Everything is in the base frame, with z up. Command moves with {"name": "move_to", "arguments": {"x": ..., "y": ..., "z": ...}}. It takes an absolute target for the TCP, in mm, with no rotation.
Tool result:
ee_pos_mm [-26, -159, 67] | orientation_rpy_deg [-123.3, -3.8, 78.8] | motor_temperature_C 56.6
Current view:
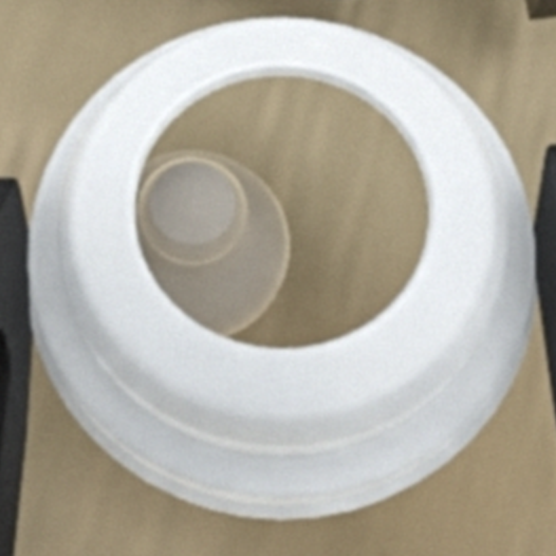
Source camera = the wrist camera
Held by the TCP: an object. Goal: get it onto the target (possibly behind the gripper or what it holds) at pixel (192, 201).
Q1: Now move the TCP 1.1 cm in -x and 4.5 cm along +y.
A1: {"name": "move_to", "arguments": {"x": -37, "y": -114, "z": 67}}
